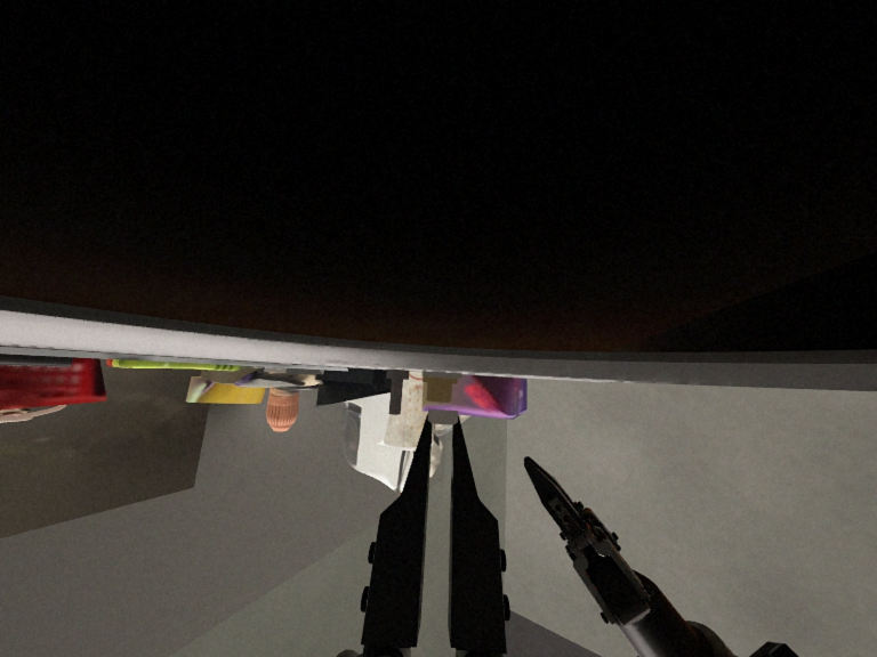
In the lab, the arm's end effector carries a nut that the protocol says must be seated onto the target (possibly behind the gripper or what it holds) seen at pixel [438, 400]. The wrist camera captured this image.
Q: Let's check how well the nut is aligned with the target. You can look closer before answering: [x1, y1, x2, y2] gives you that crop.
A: [390, 350, 510, 470]
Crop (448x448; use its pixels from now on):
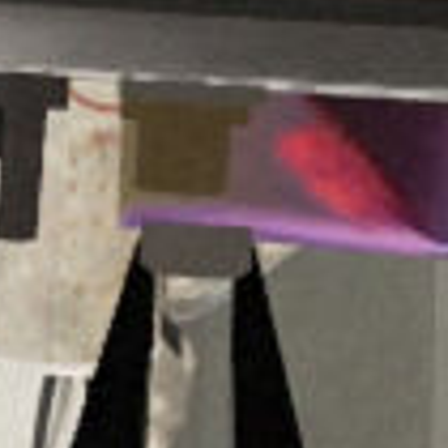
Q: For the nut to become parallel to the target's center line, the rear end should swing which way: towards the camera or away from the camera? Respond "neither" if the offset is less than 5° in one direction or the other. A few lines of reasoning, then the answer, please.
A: Leading end at (196, 225)
10 mm back along its center line: (192, 327)
If it were straight, that would be at (191, 325)
The difference has a component of 3.2 px towards the camera
At about 2.24 px/mm, that's 3.2 / 2.24 = 1.4 mm
Its rear end leans asin(1.4 / 10) = 8° that way, so its leading end points away from the camera
Answer: away
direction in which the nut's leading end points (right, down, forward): [0.05, -0.95, 0.30]
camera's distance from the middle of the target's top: 11.1 cm
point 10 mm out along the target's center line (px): (174, 288)
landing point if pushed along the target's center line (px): (198, 190)
